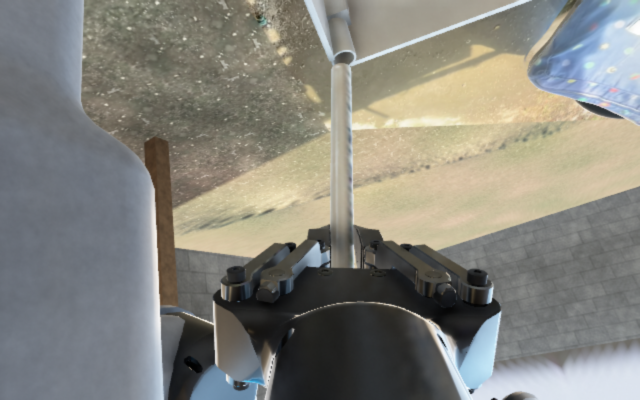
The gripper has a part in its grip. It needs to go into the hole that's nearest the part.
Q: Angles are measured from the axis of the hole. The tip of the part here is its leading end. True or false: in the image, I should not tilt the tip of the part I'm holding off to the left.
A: False
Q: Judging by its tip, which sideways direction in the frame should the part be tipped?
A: Left
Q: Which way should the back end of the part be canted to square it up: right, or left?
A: It should be canted right.
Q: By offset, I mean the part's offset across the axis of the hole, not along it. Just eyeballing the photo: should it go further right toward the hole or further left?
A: It should go further right.
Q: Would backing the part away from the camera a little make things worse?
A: Yes
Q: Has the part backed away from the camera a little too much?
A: Yes
